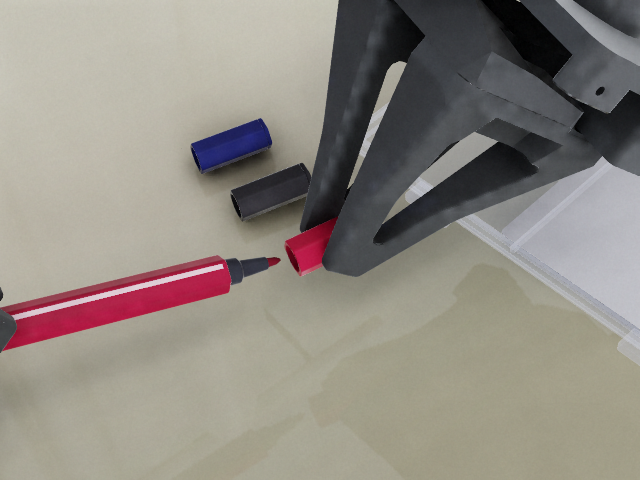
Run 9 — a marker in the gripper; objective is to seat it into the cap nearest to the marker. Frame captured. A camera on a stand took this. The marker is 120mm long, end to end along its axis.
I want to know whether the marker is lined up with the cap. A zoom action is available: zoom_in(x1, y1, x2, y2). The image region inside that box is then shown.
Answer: zoom_in(190, 190, 350, 350)
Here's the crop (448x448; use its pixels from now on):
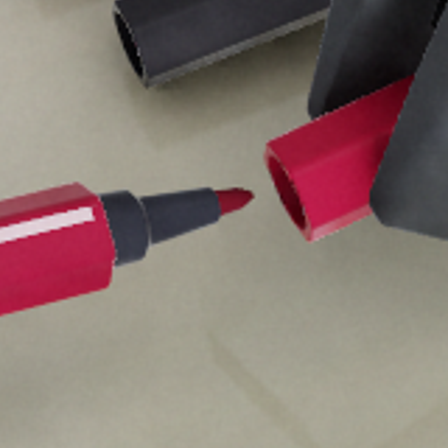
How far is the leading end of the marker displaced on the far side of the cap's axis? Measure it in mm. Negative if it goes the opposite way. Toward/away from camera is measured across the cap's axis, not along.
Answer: 1
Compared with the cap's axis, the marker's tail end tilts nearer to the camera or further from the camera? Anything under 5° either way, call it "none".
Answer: nearer
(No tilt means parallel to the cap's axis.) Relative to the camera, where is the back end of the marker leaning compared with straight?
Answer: Toward the camera
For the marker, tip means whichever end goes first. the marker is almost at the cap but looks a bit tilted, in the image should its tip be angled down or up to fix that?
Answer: its tip should be angled up.
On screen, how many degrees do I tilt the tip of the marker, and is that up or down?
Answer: 9.9°, up
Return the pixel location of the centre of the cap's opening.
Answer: [287, 193]
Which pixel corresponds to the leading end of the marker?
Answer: [254, 194]
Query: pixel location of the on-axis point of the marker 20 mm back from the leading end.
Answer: [71, 240]
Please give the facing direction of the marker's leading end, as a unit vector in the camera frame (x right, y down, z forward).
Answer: [0.88, -0.22, 0.41]
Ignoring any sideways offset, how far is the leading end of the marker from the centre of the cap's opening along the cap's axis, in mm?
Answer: 3 mm
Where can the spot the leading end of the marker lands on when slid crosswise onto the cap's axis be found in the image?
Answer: [260, 205]
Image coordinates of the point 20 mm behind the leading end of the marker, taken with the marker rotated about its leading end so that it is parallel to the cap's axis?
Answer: [74, 277]
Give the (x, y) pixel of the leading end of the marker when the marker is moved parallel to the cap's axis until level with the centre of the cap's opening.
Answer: [280, 182]
